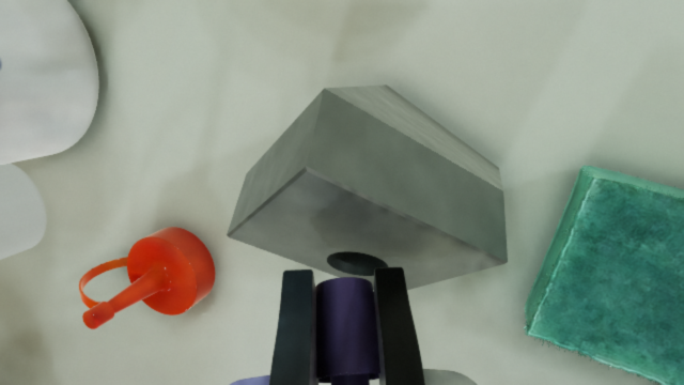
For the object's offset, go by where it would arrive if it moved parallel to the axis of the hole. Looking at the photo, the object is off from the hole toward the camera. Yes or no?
Yes

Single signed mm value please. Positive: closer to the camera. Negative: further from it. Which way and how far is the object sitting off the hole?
9.4

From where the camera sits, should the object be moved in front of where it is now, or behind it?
behind

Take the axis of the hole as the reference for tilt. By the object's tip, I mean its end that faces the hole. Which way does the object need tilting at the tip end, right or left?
Right

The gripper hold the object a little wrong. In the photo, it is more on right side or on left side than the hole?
Left side

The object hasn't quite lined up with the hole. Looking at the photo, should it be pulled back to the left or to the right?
It should be pulled back to the right.

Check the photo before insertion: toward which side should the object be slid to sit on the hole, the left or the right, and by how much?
The right, 3.0 mm
